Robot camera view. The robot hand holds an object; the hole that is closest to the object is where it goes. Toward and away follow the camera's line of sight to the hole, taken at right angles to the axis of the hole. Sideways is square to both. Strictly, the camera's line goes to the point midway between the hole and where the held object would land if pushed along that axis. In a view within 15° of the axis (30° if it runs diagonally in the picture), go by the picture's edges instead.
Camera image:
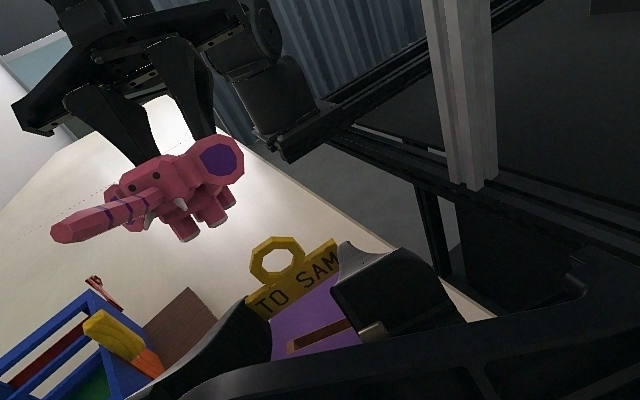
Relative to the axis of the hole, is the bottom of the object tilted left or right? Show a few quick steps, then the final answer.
Bottom at x=306, y=290
30 mm back along its center line: x=271, y=254
If it were straight, that would be at x=278, y=249
The difference has a component of 8.6 px left
At about 2.38 px/mm, that's 8.6 / 2.38 = 3.6 mm
Its rear end leans asin(3.6 / 30) = 7° that way, so its bottom points right
So: right
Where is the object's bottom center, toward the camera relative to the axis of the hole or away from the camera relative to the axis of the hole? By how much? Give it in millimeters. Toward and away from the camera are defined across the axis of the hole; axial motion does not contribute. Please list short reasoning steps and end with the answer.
Bottom at x=306, y=290, hole at x=339, y=326
Gap along the axis ≈ 28.3 mm
Pushed straight in, it lands at x=328, y=321
Its miss has a component of 10.3 px away from the camera
Scale that way ≈ 1.61 px/mm
Offset = 10.3 / 1.61 = 6.4 mm
So: 6.4 mm away
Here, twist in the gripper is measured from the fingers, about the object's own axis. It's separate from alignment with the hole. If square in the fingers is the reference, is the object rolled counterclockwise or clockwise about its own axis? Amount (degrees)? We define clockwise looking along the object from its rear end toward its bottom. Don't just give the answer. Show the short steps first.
Across its bottom, its midline runs from x=264, y=320 to x=349, y=260
Square in the fingers, that would run from x=263, y=314 to x=351, y=265
So it's rolled about 8° counterclockwise
So: 8° counterclockwise
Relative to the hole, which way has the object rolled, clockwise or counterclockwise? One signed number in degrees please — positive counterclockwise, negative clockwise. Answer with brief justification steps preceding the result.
Across its bottom, its midline runs from x=264, y=320 to x=349, y=260
Matched to the hole, that would run from x=263, y=313 to x=351, y=266
So it's rolled about 9° counterclockwise
So: 9
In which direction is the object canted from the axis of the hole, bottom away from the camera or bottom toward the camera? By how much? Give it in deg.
1° away
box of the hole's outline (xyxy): [293, 301, 388, 351]
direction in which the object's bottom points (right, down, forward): [0.47, 0.67, 0.57]
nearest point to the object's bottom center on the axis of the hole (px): x=318, y=294
